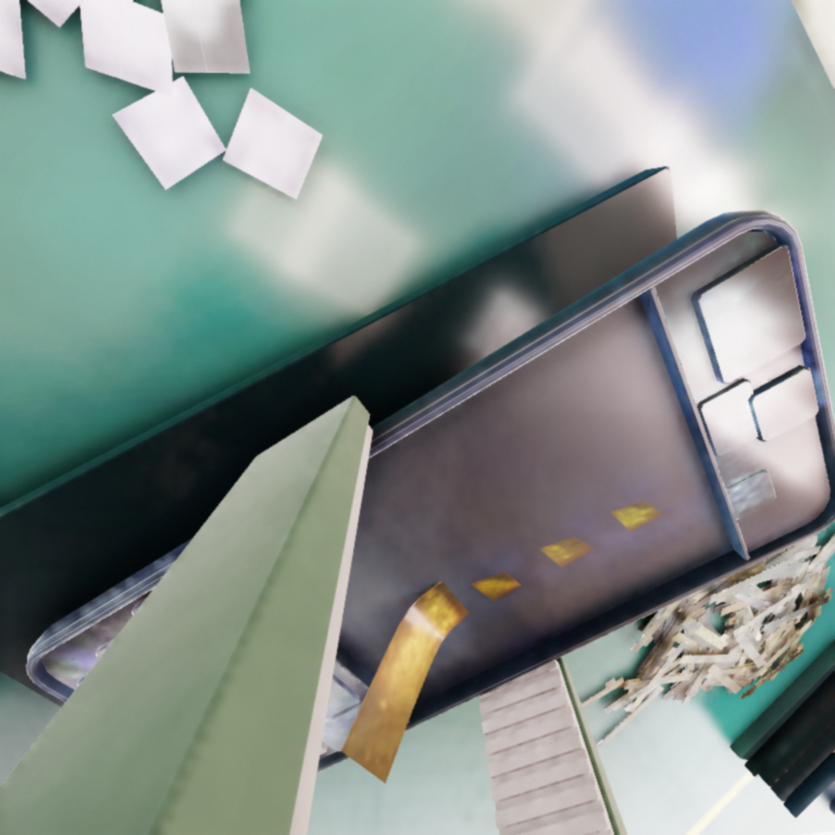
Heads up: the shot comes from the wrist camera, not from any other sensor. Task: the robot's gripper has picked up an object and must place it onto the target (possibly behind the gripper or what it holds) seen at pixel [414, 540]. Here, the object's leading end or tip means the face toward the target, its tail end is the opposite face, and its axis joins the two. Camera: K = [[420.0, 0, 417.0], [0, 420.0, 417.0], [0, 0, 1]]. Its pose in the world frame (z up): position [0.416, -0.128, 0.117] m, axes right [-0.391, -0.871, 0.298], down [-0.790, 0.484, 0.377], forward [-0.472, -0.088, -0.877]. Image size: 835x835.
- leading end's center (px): (433, 567)
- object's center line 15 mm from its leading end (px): (443, 623)
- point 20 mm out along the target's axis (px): (438, 592)
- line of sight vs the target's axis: 42.4°
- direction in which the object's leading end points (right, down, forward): [-0.09, -0.41, 0.91]
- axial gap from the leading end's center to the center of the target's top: 21.7 mm
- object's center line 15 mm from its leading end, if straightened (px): (459, 620)
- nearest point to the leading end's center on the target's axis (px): (440, 597)
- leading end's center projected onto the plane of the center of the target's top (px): (407, 512)
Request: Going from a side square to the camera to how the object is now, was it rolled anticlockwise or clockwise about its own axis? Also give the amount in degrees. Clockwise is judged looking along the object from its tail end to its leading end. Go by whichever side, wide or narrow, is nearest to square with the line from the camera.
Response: anticlockwise, 23.9°
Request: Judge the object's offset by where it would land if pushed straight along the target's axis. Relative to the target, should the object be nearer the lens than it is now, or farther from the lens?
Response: Farther
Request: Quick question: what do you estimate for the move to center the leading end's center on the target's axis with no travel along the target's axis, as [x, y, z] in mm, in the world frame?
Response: [-9.7, 2.2, 0.0]
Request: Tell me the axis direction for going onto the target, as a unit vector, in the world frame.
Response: [0.00, 0.00, -1.00]
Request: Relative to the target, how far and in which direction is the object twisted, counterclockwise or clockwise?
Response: It's twisted 8.1° counterclockwise.
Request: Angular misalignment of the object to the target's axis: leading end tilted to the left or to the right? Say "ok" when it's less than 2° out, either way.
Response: right
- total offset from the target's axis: 9.9 mm
